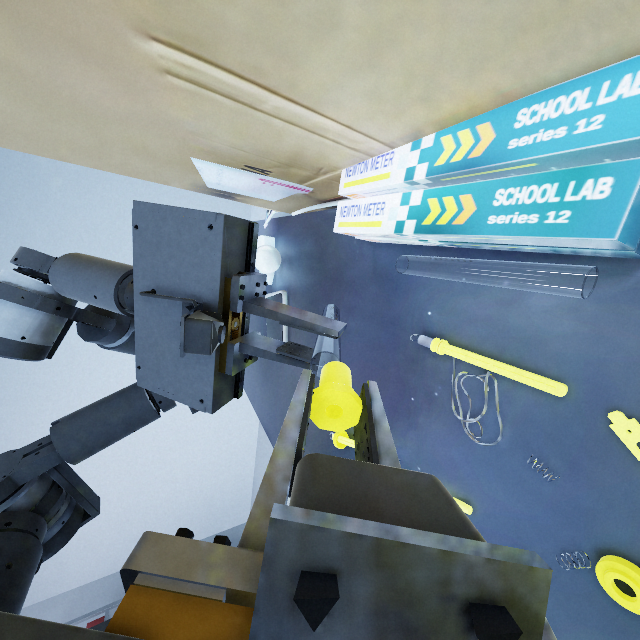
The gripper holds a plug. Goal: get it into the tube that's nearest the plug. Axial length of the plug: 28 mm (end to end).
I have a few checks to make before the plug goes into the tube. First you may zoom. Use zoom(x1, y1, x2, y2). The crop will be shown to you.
zoom(270, 320, 380, 430)
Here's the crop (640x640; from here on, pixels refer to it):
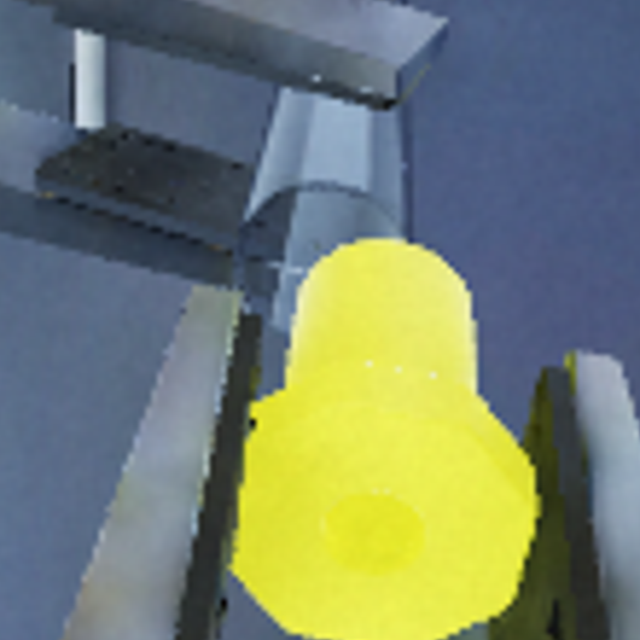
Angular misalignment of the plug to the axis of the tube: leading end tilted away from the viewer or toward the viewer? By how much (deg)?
toward, 9°
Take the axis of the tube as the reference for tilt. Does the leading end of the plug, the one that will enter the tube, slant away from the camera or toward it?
toward
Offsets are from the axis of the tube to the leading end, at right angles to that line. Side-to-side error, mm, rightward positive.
6 mm
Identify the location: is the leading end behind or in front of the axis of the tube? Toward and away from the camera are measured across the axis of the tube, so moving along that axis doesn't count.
in front
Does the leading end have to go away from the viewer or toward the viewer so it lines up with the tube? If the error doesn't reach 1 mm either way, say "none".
away
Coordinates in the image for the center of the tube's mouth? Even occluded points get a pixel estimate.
[323, 268]
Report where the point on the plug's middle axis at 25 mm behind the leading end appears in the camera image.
[375, 502]
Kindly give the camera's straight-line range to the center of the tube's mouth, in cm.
15.9 cm
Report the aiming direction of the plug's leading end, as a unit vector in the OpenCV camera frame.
[0.08, -0.40, 0.91]
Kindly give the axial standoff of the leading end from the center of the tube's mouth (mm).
16 mm
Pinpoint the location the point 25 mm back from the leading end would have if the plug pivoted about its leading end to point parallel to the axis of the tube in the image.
[381, 459]
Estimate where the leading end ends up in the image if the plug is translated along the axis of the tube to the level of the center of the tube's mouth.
[385, 241]
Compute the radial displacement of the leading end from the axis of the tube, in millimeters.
7 mm
